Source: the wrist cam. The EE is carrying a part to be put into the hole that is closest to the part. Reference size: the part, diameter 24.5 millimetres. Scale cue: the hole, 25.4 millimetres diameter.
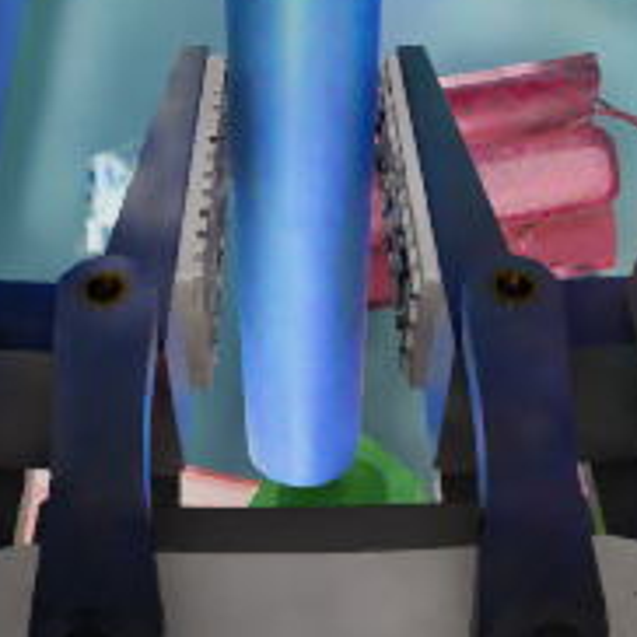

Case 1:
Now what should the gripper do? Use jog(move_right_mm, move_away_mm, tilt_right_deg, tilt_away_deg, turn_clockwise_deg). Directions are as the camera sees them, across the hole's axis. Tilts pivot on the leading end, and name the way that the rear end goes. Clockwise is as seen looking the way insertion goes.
jog(3.2, -11.3, -9, 2, 0)
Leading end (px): (303, 449)
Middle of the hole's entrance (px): (331, 499)
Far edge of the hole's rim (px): (320, 457)
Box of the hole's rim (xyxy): [274, 455, 389, 546]
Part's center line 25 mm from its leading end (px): (303, 373)
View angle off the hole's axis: 37°
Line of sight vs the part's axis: 39°
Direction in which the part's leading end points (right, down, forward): [-0.01, 0.88, 0.47]
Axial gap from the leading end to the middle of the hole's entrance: 0.0061 m
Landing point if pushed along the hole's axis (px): (307, 465)
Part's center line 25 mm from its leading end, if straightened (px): (283, 374)
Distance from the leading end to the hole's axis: 0.0117 m
